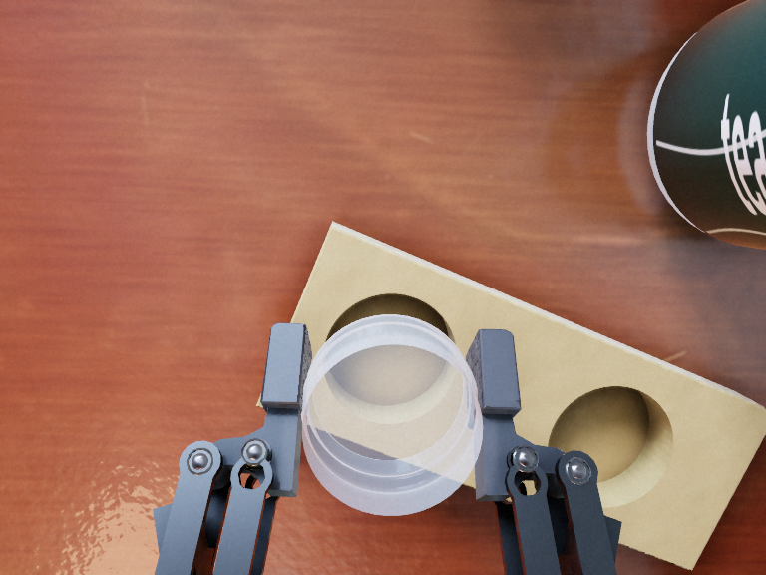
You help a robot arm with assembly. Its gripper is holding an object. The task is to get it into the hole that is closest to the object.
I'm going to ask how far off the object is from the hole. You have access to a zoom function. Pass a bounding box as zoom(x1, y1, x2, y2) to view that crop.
zoom(250, 170, 530, 450)
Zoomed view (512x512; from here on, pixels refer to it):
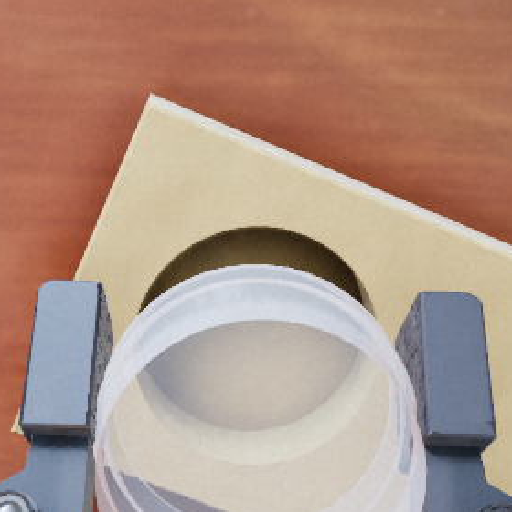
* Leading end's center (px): (252, 400)
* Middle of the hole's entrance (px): (256, 347)
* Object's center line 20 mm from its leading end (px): (259, 463)
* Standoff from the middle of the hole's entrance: 33 mm
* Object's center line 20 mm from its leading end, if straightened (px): (265, 462)
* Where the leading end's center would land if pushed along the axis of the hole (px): (238, 329)
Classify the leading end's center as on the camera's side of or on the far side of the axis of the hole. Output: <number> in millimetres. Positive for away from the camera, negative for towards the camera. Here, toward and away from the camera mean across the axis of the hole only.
-3
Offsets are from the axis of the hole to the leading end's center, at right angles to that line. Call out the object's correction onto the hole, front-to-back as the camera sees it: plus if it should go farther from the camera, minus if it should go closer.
+3 mm
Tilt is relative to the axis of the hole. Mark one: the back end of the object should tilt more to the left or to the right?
right
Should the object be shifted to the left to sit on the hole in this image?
No
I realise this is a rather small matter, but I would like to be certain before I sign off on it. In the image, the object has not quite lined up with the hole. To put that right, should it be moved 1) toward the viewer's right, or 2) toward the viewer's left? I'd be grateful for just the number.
1
